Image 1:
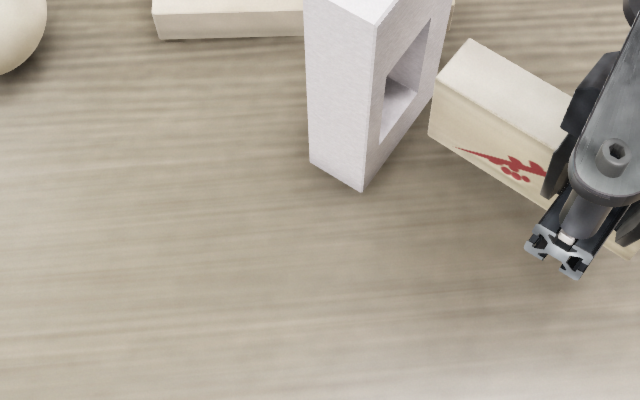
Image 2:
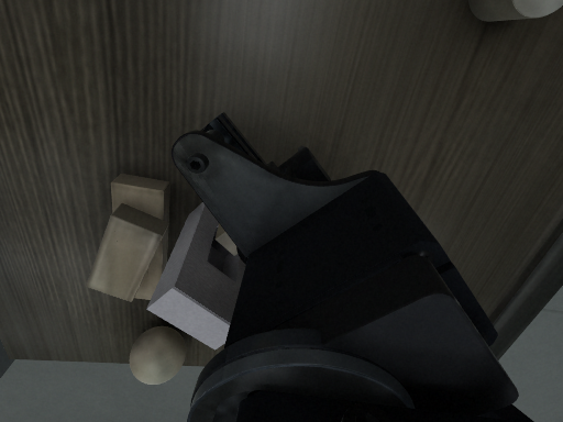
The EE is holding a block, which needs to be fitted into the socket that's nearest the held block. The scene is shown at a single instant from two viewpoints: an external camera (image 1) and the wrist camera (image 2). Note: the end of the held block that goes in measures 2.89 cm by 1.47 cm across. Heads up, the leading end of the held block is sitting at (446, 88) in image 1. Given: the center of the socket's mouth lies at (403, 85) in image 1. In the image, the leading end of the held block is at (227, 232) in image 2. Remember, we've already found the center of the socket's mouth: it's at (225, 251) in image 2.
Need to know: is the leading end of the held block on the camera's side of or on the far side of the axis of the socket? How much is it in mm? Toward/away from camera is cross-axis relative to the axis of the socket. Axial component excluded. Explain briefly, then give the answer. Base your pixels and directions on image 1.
Image 1: leading end at (446, 88), socket at (403, 85)
Image 2: leading end at (227, 232), socket at (225, 251)
Let g be the gap along the axis, d the offset away from image 1's camera, and s the offset downward in image 1
s ≈ -4.6 mm
In image 1 it looks 10.0 mm out along the axis: 0.97 g + 0.22 d = 10.0
In image 2 it looks -7.9 mm across the axis (down is positive): -0.81 d + 0.58 s = -7.9
Solving: g = 8.8 mm, d = 6.5 mm
=> 6.5 mm to the far side
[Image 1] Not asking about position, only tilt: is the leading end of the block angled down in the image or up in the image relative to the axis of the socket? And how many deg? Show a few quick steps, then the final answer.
Leading end at (446, 88)
30 mm back along its center line: (546, 149)
If it were straight, that would be at (549, 145)
The difference has a component of 5.1 px down in the image
At about 4.08 px/mm, that's 5.1 / 4.08 = 1.2 mm
Its rear end leans asin(1.2 / 30) = 2° that way, so its leading end points up in the image
=> 2 deg up
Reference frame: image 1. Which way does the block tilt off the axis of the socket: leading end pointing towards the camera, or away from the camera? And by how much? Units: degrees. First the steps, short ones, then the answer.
If it were straight, the block would be seen about 80° from end-on
It's seen about 76° from end-on
Its rear end leans 80 - 76 = 4° towards the camera, so its leading end points away from the camera
=> 4 deg away
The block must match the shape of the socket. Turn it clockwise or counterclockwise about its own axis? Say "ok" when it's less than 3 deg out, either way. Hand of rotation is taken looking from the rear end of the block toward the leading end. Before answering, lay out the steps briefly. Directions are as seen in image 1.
Across its leading end, its midline runs from (430, 108) to (462, 69)
Matched to the socket, that would run from (430, 107) to (462, 69)
So it's rolled about 1° counterclockwise
=> ok
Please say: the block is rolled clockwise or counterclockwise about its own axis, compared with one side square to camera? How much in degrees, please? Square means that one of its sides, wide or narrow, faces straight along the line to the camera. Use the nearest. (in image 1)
30 deg clockwise
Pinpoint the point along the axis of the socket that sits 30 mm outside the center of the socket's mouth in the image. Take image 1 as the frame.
(507, 143)
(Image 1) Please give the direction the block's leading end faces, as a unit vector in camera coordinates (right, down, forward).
[-0.79, -0.54, 0.29]
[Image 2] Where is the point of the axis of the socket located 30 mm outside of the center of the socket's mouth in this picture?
(264, 221)
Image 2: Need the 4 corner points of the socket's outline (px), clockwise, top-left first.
(217, 224), (241, 244), (236, 282), (207, 261)
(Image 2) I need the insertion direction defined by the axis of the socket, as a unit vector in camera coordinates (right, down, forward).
[-0.74, 0.59, 0.31]
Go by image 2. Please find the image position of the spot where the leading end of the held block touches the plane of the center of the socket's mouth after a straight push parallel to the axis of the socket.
(217, 241)
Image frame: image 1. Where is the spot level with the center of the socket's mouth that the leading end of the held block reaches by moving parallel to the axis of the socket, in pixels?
(417, 72)
